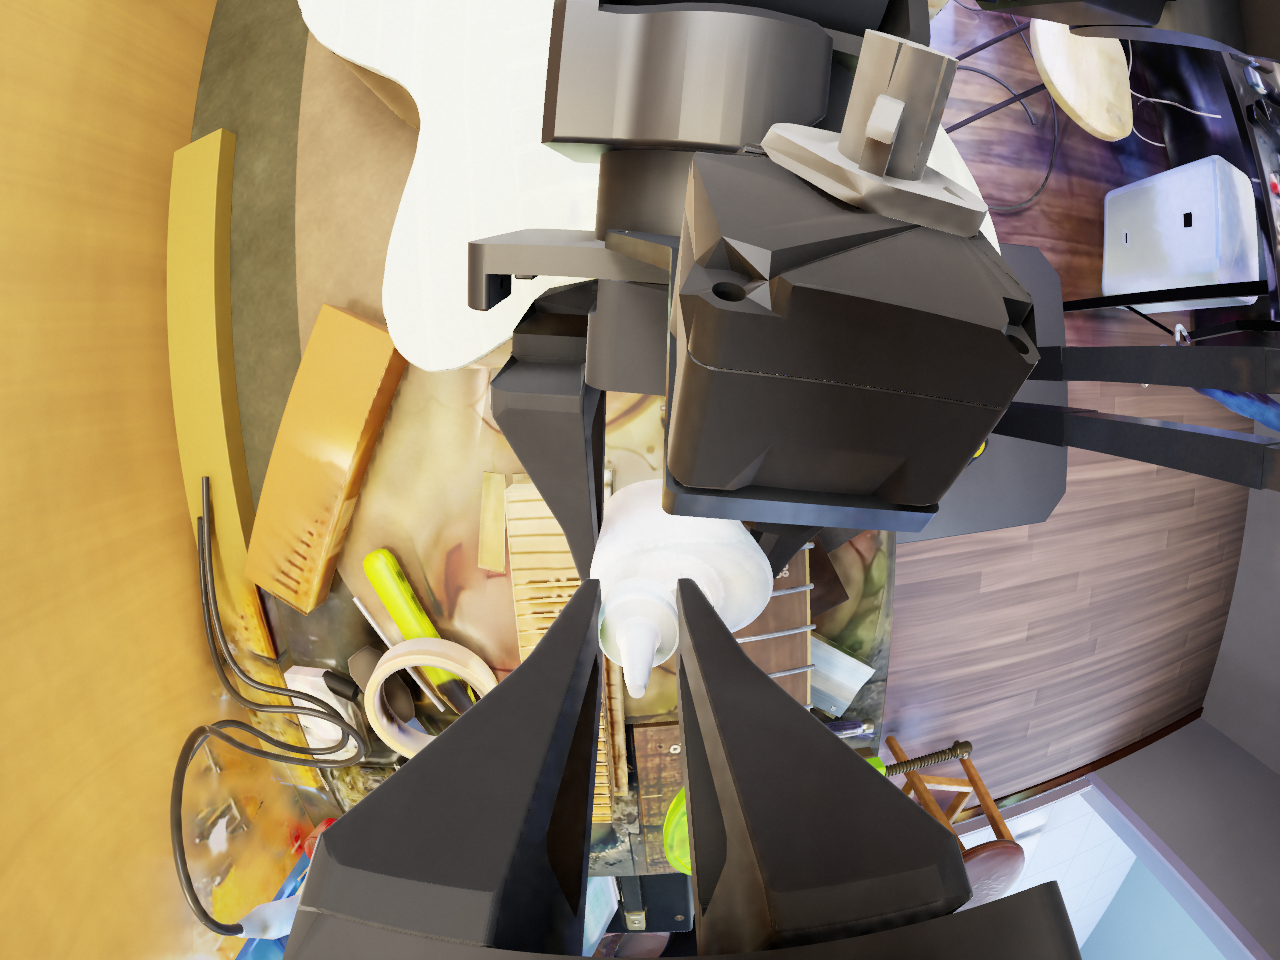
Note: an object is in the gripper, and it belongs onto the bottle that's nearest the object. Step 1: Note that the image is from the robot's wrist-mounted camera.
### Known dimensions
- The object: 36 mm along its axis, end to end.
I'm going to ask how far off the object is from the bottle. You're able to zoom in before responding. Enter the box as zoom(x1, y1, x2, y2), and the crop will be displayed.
zoom(540, 500, 790, 750)
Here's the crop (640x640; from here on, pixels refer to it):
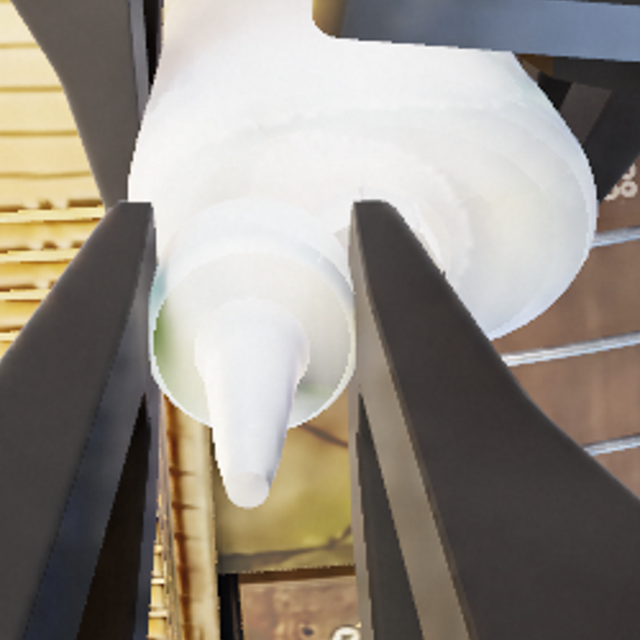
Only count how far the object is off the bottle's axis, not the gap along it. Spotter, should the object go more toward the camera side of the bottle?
No
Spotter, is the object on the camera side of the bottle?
Yes
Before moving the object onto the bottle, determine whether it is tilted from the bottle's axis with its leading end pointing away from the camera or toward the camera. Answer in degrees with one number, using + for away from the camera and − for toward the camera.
5
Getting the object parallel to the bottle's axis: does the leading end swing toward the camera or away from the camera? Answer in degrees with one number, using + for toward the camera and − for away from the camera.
5
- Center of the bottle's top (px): (373, 285)
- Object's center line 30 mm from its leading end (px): (248, 451)
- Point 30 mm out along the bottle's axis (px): (406, 468)
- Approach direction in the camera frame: [0.00, -0.17, 0.98]
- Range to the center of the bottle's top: 12.1 cm
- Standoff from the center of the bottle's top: 2.9 mm
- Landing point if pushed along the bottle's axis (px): (253, 280)
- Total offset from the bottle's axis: 9.9 mm
